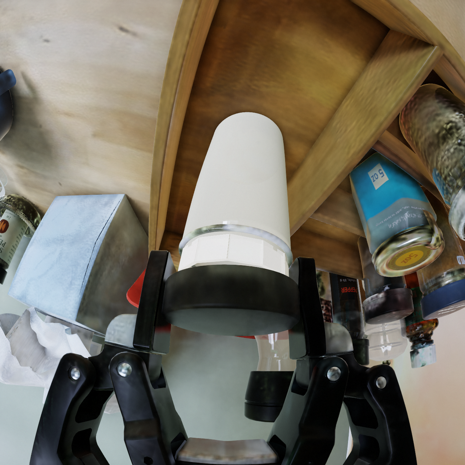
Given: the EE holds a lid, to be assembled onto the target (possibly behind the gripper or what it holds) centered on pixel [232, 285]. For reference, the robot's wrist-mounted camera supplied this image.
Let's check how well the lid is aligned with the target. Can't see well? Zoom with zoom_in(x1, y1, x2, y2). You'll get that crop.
zoom_in(120, 200, 350, 430)
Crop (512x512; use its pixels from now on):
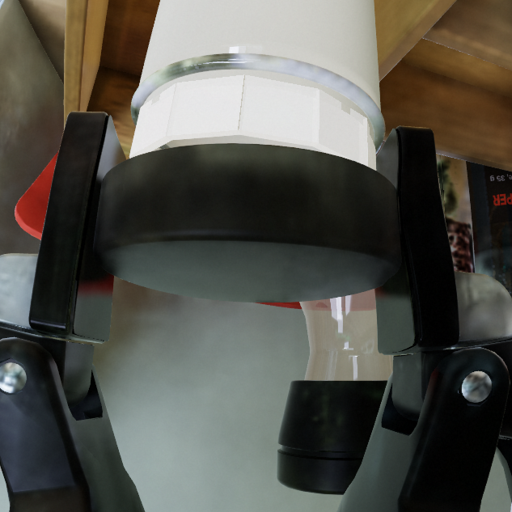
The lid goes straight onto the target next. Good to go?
Not yet. Swing the lid's rear end 4° to the left, pivoting on its leading end. Move the lid 1.8 mm further from the camera. Then slide it straight on.
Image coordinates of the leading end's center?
[249, 205]
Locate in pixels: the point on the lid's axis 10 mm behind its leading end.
[247, 261]
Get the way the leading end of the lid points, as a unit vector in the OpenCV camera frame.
[0.03, -0.82, 0.57]
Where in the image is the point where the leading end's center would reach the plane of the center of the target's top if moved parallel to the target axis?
[250, 187]
